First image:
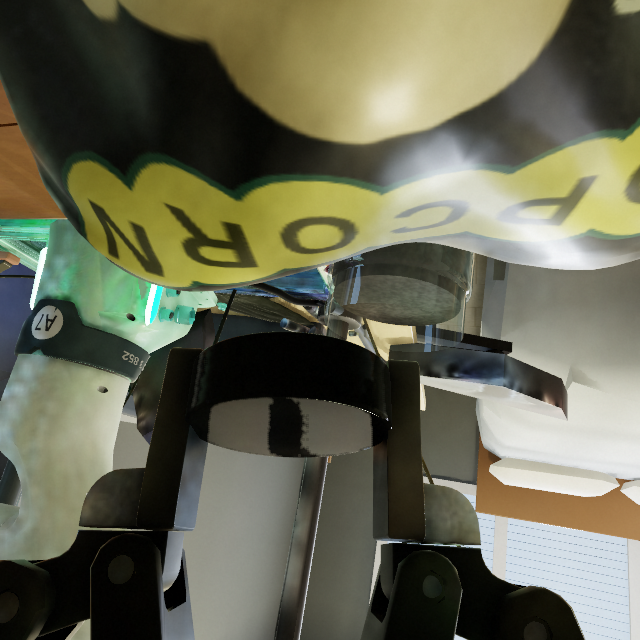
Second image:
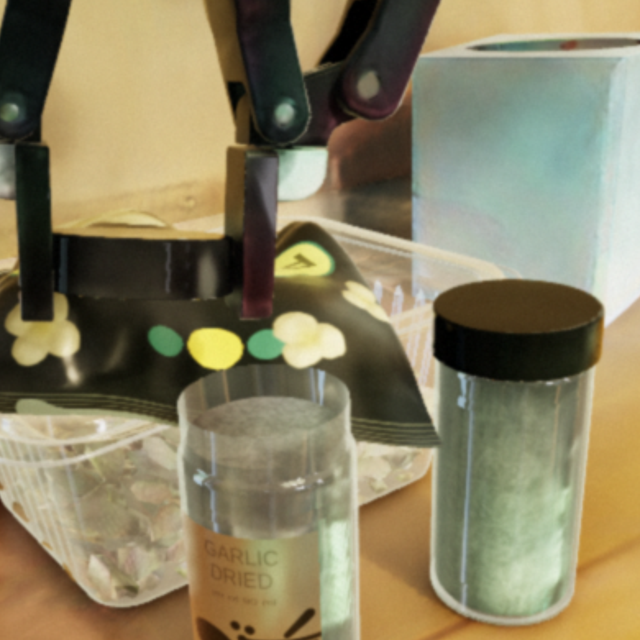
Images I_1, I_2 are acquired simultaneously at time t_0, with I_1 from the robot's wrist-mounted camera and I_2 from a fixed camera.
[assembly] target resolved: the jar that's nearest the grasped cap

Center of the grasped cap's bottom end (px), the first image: (292, 377)
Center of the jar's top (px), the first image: (395, 303)
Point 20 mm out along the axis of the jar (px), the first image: (386, 369)
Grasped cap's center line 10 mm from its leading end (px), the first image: (290, 419)
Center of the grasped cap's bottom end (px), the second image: (138, 288)
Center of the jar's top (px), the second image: (265, 430)
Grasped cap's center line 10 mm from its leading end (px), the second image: (139, 245)
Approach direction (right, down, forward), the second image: [0.07, 0.91, 0.40]
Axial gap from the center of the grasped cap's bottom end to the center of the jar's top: 31 mm
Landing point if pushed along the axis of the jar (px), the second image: (151, 408)
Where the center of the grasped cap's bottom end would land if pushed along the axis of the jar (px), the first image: (316, 257)
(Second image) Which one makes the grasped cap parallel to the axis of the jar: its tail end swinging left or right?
Left
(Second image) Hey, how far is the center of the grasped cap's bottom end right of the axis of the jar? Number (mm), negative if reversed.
-27
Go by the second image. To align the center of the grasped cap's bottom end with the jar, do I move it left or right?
Right
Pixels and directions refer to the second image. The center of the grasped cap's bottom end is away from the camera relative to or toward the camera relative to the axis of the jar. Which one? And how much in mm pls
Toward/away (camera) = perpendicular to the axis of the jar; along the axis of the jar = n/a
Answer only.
Away, 17 mm
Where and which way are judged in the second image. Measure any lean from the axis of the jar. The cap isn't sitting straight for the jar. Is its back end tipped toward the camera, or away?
Away
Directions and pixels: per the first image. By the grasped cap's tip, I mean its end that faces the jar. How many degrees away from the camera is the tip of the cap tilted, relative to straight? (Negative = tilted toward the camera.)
11°
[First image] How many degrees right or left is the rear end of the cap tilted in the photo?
9° right.
